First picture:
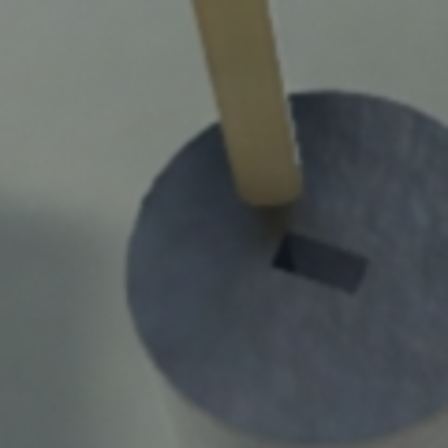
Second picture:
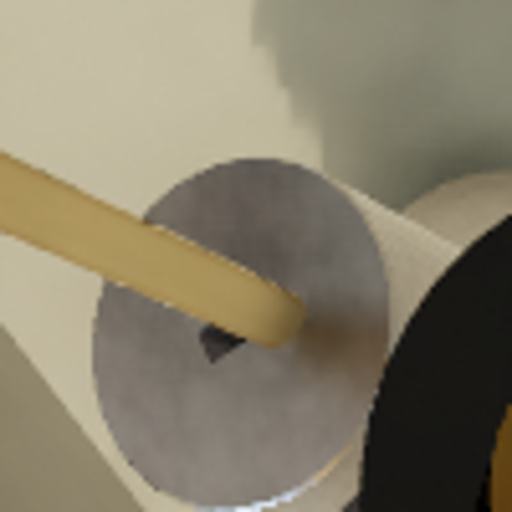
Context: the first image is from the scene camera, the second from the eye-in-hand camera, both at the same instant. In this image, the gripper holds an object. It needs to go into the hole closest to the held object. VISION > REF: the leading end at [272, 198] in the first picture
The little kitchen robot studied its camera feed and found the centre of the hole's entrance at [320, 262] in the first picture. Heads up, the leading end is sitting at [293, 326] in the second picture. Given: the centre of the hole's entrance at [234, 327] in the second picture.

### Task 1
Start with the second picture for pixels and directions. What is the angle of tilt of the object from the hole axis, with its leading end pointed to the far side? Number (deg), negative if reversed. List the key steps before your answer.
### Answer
If it were straight, the object would be seen about 32° from end-on
It's seen about 30° from end-on
Its tail end leans 32 - 30 = 2° to the near side, so its leading end points to the far side
Final answer: 2
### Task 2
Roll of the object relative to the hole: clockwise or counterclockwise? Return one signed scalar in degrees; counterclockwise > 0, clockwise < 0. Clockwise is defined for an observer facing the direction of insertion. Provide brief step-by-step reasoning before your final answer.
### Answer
Across its leading end, its midline runs from [278, 350] to [308, 302]
Matched to the hole, that would run from [271, 341] to [316, 311]
So it's rolled about 25° counterclockwise
Final answer: 25
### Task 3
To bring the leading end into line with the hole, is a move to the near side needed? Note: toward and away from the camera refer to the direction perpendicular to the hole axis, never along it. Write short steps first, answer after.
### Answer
The second picture: leading end at [293, 326], hole at [234, 327]
The first picture: leading end at [272, 198], hole at [320, 262]
Let g be the gap along the axis, d the offset away from the second picture's camera, and s the offset downward in the second picture
s ≈ -1.9 mm
In the second picture it looks -4.3 mm out along the axis: 0.55 g + 0.84 d + 0.01 s = -4.3
In the first picture it looks 5.2 mm out along the axis: 0.39 g - 0.9 d + 0.17 s = 5.2
Solving: g = 1.0 mm, d = -5.7 mm
Final answer: no
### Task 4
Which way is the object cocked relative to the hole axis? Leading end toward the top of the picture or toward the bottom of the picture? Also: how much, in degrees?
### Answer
down, 1°
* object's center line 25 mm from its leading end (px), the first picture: [237, 30]
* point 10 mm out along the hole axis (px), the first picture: [313, 207]
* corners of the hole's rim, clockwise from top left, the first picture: [286, 230], [370, 259], [355, 295], [270, 265]
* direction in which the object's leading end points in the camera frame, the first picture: [0.25, 0.42, 0.87]
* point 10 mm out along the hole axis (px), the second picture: [170, 301]
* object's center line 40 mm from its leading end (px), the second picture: [18, 199]
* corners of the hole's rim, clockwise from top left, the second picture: [197, 333], [259, 290], [273, 321], [210, 365]
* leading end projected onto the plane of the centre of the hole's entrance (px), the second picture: [298, 328]
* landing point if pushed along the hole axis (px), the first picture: [273, 203]
